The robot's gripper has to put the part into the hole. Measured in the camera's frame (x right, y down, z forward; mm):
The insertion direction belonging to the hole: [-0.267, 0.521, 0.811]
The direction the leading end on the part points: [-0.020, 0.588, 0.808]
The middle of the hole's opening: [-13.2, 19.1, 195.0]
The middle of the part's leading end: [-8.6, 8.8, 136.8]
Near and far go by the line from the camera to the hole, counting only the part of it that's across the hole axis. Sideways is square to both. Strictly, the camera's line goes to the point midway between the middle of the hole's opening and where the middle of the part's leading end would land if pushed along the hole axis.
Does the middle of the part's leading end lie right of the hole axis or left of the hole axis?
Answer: Left
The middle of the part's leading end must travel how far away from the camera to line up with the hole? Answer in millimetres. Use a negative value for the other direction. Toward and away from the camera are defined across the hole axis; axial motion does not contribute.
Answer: 24.9
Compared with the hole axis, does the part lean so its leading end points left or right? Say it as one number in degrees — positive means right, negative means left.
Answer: 14.6
